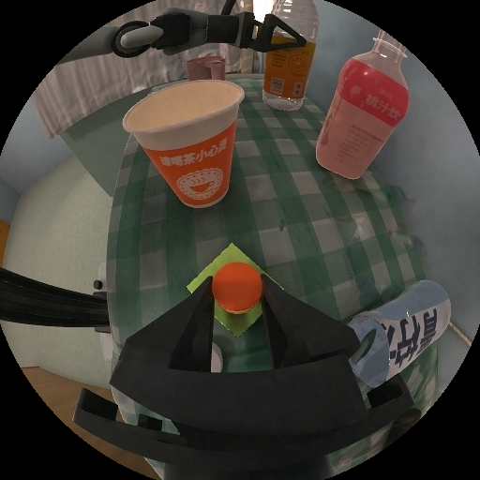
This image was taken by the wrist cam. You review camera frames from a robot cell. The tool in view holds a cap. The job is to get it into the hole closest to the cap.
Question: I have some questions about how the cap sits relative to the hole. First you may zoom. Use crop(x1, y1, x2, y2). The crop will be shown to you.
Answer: crop(160, 230, 260, 330)
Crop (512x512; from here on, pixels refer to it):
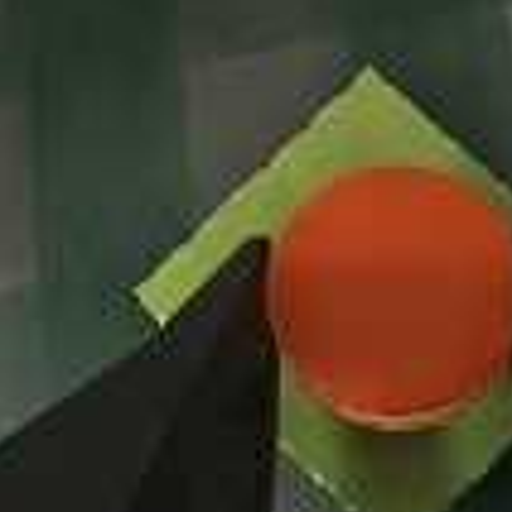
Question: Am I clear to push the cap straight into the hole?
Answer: Not yet. Tilt the cap's upper end 6° toward the bottom of the picture, pivoting on its leading end. Then push it straight in.
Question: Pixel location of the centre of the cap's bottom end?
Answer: (396, 311)
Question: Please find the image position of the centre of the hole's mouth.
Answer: (397, 313)
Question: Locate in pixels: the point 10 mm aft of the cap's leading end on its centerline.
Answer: (396, 295)
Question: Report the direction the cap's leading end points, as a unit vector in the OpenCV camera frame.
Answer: [-0.01, 0.47, 0.88]
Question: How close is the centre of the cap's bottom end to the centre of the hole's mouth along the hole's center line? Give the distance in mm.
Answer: Hard to tell when looking along the axis: about 0 to 11 mm. A look from the side would settle it.
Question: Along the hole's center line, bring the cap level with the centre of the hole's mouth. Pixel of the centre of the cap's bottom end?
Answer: (396, 316)
